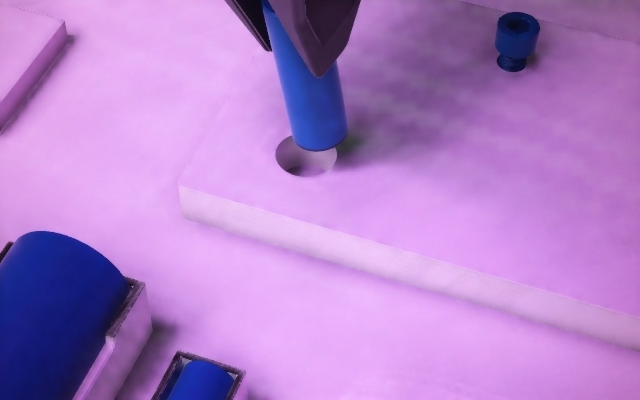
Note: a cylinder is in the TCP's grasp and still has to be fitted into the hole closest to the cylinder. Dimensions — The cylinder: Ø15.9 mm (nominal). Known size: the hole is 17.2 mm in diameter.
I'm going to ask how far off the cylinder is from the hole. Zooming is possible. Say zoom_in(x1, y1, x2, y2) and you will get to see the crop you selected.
zoom_in(190, 30, 390, 230)
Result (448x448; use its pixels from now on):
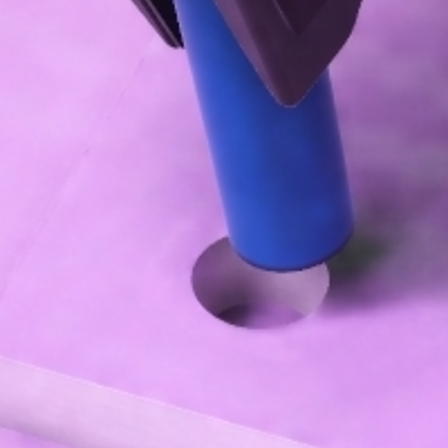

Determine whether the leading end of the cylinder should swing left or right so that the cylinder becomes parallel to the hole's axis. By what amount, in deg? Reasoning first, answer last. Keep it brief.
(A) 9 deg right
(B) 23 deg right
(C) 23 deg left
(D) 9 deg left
Leading end at (292, 227)
20 mm back along its center line: (268, 112)
If it were straight, that would be at (294, 108)
The difference has a component of 25.7 px left
At about 8.42 px/mm, that's 25.7 / 8.42 = 3.1 mm
Its top leans asin(3.1 / 20) = 9° that way, so its leading end points right
So: D

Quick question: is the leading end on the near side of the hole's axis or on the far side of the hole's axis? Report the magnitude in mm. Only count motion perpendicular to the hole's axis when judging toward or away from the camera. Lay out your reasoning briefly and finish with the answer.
Leading end at (292, 227), hole at (260, 278)
Gap along the axis ≈ 9.3 mm
Pushed straight in, it lands at (291, 279)
Its miss has a component of 1.0 px to the near side
Scale that way ≈ 5.7 px/mm
Offset = 1.0 / 5.7 = 0.2 mm
So: Near side, 0.2 mm

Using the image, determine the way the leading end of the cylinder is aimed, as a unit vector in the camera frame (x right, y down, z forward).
[0.14, 0.64, 0.75]
